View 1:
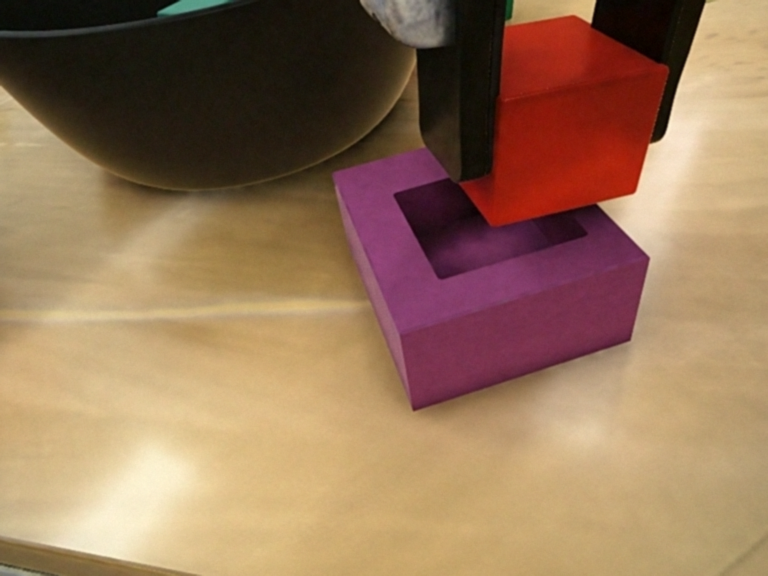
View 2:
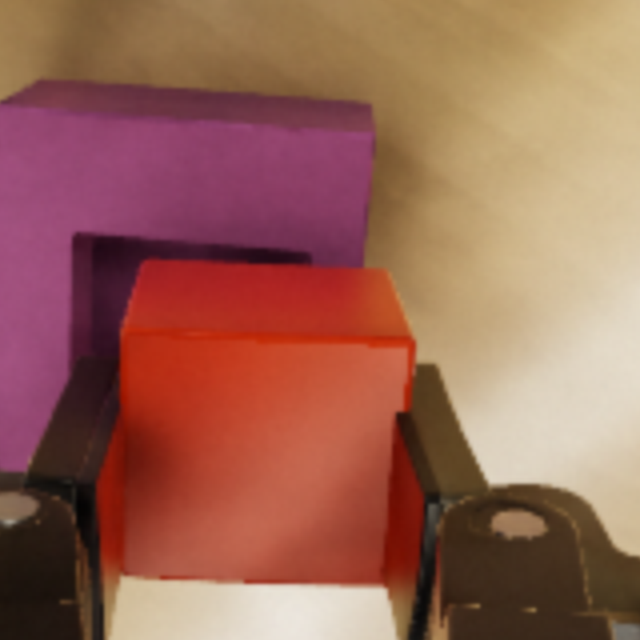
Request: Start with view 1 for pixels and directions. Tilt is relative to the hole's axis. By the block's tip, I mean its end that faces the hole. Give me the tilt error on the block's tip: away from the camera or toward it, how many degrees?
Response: Toward the camera, 3°

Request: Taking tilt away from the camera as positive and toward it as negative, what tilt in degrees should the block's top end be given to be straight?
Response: -3°

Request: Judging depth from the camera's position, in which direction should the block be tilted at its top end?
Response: Toward the camera's position

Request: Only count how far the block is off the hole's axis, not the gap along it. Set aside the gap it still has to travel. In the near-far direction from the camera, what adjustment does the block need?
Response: Move it nearer the camera.

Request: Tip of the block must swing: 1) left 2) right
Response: 2

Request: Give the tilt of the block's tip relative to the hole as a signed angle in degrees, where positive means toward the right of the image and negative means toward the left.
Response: -4°

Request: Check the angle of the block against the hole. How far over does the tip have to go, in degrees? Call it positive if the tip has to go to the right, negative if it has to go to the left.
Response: +4°

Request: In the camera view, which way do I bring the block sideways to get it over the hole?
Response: To the left
